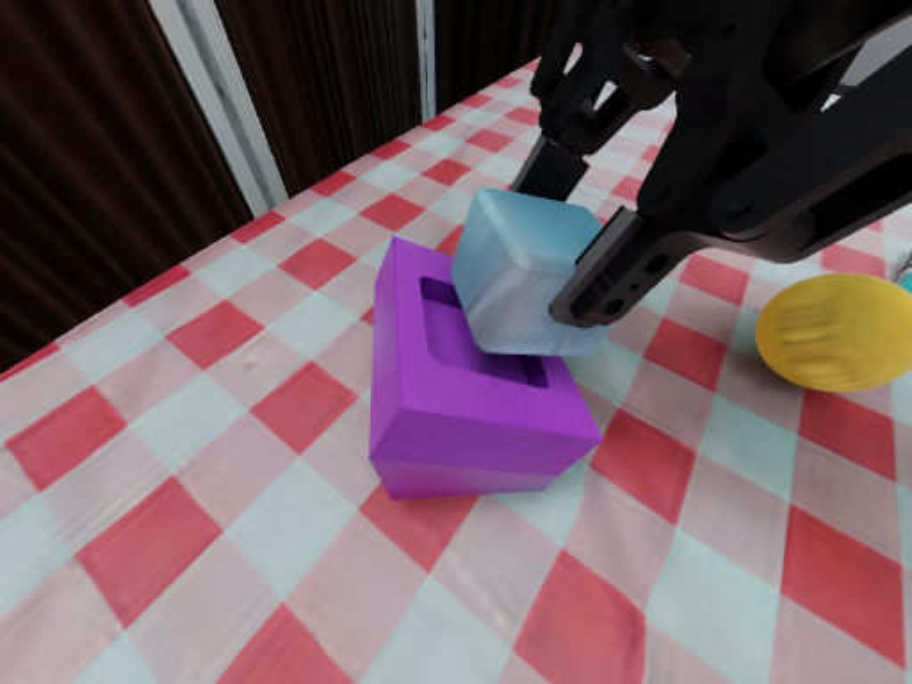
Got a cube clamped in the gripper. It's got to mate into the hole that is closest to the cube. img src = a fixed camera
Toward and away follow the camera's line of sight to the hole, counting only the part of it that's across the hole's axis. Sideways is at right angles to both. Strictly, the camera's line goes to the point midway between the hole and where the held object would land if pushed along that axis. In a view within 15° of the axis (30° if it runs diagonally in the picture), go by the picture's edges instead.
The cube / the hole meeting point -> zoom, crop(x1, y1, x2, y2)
crop(330, 200, 610, 480)
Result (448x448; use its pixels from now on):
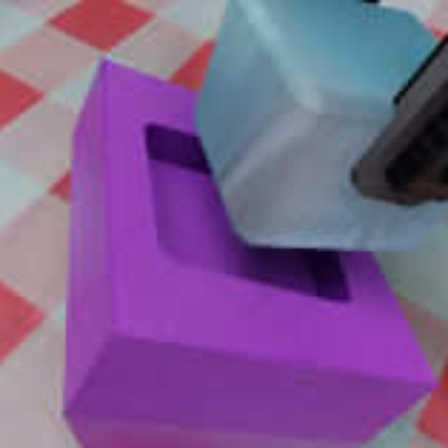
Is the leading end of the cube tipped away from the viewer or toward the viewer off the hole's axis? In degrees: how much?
Away, 7.7°
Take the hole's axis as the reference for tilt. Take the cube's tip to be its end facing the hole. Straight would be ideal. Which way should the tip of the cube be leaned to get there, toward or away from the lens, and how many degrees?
Toward the lens, 7.7°
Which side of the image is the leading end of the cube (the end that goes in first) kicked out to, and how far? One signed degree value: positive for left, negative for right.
-7.3°
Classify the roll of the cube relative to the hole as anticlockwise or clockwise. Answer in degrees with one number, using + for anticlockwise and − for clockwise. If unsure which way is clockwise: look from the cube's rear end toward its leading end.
6.0
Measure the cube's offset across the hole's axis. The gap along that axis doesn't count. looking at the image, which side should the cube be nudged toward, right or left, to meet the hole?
left
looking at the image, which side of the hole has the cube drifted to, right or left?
right
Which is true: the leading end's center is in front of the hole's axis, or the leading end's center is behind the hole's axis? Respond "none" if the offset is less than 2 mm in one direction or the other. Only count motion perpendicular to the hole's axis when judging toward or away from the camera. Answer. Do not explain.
Behind
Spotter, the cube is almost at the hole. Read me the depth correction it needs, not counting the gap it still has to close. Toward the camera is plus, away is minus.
+11.5 mm
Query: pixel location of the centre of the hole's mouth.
(248, 207)
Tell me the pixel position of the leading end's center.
(301, 181)
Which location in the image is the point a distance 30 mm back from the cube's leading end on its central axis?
(353, 84)
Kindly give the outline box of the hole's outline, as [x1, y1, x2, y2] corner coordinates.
[142, 117, 365, 308]
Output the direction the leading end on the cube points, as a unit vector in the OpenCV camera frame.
[-0.28, 0.69, 0.67]
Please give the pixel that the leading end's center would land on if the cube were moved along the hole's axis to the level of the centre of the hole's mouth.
(283, 206)
